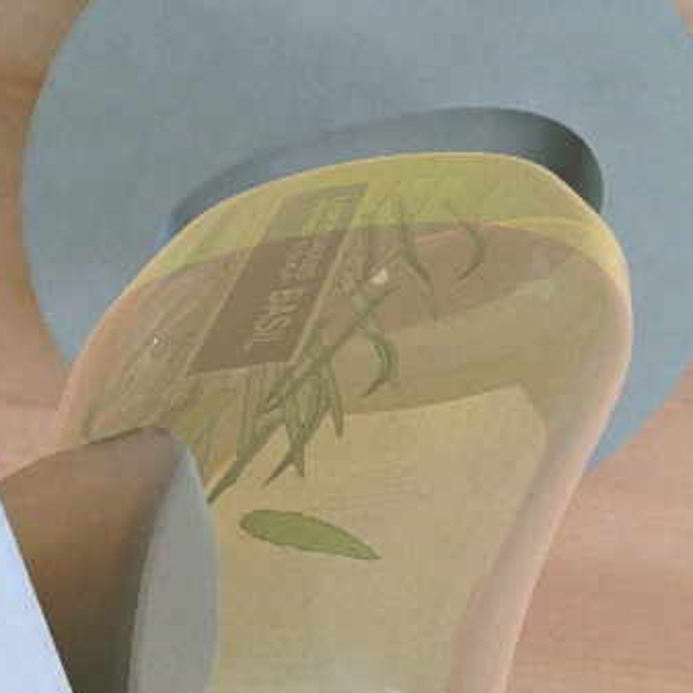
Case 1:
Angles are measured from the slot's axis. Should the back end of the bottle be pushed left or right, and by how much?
Right, 10°

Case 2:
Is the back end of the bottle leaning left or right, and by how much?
Left, 10°

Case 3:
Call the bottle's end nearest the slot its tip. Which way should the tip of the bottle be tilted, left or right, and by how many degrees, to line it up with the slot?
Left, 10 degrees

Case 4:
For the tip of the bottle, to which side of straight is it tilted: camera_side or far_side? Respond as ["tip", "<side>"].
["tip", "camera_side"]

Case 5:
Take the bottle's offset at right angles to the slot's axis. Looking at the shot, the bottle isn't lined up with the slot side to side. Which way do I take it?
Left

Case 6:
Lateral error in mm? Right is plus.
0.8 mm

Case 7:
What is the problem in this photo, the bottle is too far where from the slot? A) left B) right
B

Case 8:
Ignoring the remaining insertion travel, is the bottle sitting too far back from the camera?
No.

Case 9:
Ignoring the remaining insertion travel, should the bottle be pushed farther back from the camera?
Yes.

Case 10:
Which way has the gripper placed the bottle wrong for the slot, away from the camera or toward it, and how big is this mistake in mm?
Toward the camera, 4.5 mm.
